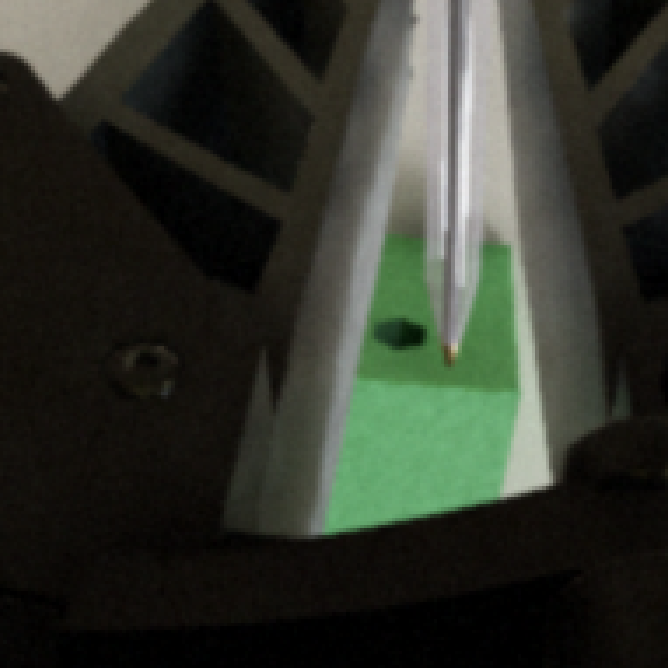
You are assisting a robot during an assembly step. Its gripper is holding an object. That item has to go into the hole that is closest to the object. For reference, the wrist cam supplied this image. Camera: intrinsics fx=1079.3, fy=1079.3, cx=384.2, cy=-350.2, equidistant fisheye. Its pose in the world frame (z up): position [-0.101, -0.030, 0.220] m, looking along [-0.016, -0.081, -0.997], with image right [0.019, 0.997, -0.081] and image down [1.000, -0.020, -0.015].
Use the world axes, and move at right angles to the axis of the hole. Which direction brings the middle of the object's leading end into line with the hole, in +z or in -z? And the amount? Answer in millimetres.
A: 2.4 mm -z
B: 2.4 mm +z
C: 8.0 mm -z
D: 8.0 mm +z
C
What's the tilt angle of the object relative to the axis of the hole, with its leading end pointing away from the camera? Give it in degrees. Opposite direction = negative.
12
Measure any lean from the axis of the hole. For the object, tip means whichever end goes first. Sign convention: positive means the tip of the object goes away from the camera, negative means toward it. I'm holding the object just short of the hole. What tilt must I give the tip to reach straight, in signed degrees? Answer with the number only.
-12
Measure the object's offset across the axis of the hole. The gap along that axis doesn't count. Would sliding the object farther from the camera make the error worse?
No
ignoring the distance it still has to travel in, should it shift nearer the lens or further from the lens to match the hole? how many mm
further from the lens, 7.8 mm
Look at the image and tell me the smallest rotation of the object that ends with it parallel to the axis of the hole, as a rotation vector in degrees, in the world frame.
[-1, -12, -5]
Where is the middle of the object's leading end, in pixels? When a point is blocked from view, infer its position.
(449, 366)
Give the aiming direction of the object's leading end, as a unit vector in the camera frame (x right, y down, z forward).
[0.01, 0.98, 0.19]
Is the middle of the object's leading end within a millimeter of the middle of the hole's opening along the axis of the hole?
Yes
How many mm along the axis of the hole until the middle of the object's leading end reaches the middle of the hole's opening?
0.6 mm
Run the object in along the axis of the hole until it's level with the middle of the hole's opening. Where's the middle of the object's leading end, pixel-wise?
(448, 370)
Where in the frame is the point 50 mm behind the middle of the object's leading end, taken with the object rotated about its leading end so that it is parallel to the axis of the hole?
(492, 45)
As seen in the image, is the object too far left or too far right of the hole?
Too far right
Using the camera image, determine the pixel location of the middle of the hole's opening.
(399, 333)
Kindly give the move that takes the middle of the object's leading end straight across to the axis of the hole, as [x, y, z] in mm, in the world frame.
[-0.8, -7.3, -8.0]
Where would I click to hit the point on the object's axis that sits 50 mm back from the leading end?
(457, 83)
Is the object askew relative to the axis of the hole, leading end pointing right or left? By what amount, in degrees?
Right, 4°
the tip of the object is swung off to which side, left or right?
right
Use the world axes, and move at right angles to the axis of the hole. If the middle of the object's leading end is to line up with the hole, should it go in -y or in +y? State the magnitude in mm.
-y, 7.3 mm
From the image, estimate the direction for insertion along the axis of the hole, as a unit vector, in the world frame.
[0.99, -0.11, 0.00]
